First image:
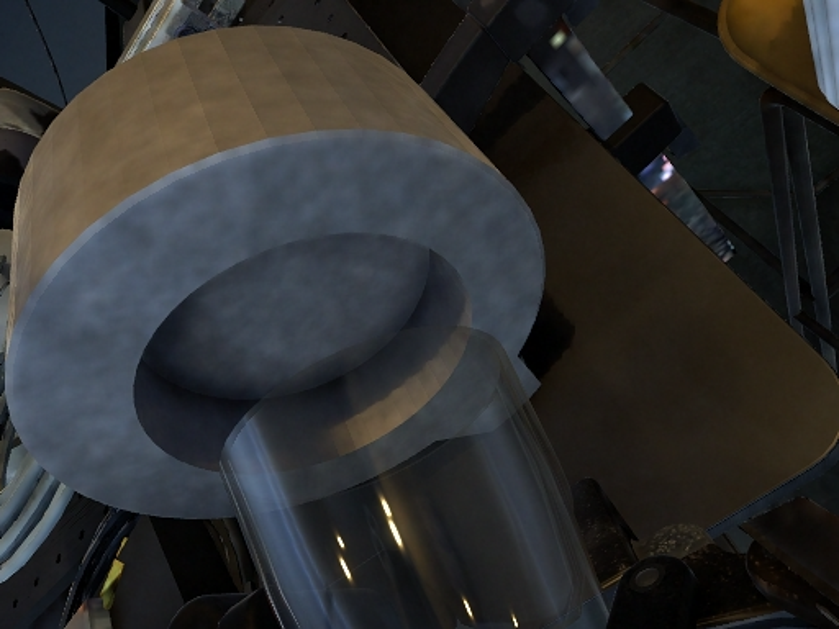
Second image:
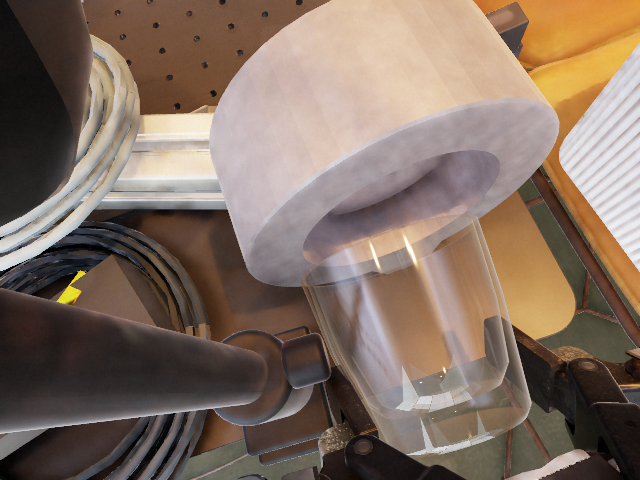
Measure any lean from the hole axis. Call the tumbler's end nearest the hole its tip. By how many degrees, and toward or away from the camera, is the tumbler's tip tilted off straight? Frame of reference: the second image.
4 degrees, toward the camera.

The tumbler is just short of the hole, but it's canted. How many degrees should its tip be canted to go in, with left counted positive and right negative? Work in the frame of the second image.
+5°

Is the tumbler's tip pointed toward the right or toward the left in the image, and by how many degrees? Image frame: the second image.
Toward the right, 5°

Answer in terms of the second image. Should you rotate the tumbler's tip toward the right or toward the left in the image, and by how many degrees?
Toward the left, 5°

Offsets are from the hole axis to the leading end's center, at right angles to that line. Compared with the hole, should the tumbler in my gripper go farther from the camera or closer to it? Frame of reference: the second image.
It should go closer to the camera.

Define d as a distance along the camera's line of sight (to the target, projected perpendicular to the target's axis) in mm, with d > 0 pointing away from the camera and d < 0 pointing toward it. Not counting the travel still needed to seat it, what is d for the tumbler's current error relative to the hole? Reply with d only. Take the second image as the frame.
20.5

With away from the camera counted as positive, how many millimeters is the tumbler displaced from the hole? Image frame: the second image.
20.5 mm

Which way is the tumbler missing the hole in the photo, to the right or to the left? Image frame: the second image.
It's missing it to the left.
